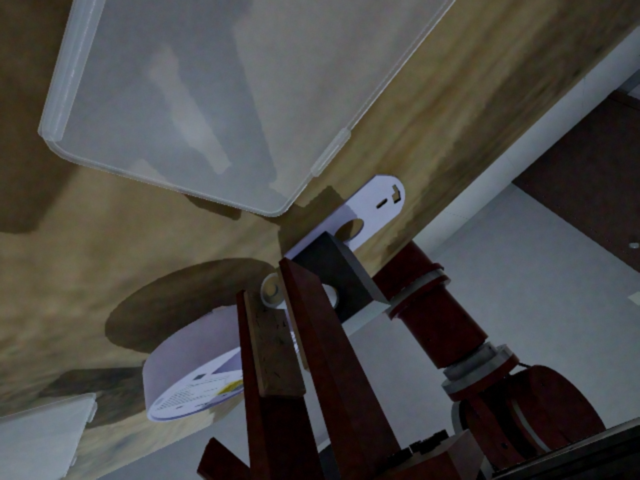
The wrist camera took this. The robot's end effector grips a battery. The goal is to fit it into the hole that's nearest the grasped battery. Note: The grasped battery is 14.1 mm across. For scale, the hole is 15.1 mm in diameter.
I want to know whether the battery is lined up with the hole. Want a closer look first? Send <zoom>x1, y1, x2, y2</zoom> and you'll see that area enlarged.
<zoom>280, 250, 380, 350</zoom>
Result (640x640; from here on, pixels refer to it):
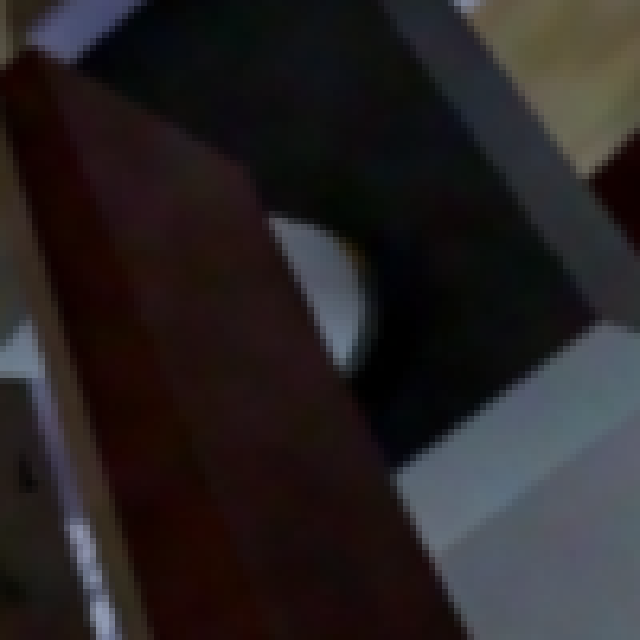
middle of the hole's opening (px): (327, 347)
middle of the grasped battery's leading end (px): (308, 309)
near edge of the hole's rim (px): (405, 362)
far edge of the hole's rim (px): (253, 332)
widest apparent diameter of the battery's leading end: 166 px
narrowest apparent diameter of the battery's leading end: 143 px
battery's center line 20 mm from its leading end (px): (189, 291)
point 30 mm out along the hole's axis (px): (156, 316)
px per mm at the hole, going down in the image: 11.6
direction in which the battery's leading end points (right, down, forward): [0.48, 0.26, 0.84]
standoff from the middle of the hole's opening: 4.5 mm
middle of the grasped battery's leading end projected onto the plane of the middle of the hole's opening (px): (329, 314)

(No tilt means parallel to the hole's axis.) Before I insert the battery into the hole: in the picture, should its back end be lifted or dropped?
Lifted
